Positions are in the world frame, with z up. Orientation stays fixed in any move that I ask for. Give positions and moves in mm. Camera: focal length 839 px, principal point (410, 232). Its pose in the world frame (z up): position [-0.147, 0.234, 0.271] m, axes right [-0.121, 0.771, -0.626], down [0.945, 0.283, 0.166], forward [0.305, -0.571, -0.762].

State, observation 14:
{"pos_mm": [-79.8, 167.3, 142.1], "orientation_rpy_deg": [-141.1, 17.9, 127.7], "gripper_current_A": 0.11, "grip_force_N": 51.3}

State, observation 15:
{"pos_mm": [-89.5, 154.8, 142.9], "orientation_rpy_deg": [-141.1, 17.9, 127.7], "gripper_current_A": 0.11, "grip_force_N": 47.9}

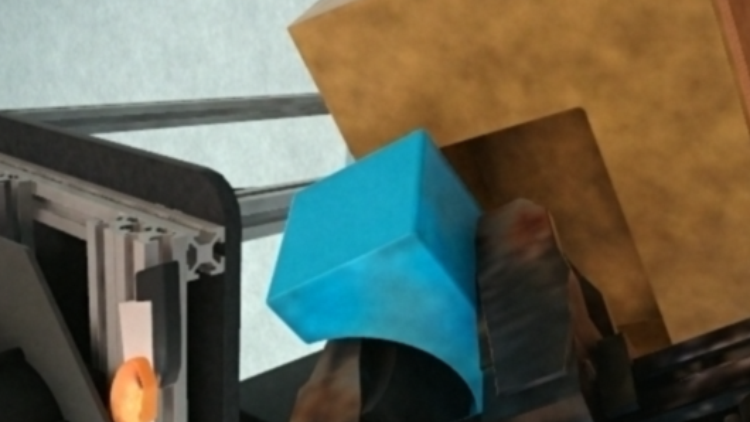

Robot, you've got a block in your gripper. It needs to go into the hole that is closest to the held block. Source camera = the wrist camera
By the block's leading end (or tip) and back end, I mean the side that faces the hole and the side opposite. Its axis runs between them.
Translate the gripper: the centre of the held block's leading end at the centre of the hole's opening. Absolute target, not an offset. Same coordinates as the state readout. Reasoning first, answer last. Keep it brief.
Now at [-89.5, 154.8, 142.9]
Move by [-2.4, 14.2, -22.1]
x: -89.5 - 2.4 = -91.9
y: 154.8 + 14.2 = 169.0
z: 142.9 - 22.1 = 120.8
Answer: [-91.9, 169.0, 120.8]
